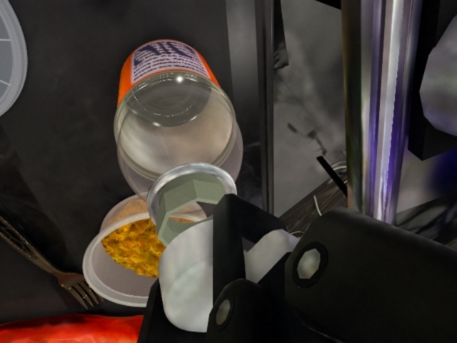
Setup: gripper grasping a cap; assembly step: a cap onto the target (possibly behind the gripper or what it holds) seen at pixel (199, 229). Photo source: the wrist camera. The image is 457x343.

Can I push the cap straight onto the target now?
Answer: No. Tilt the cap's tail end 4° to the left, pivoting on its leading end. Shift the cap 3 mm to the left and 2 mm further from the camera. Then slide it straight on.
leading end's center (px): (214, 259)
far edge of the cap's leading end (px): (221, 290)
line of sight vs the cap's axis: 52°
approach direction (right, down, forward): [-0.23, -0.58, 0.79]
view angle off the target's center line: 47°
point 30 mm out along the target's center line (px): (216, 308)
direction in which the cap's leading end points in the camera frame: [-0.30, -0.56, 0.77]
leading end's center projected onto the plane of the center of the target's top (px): (206, 223)
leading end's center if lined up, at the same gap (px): (207, 265)
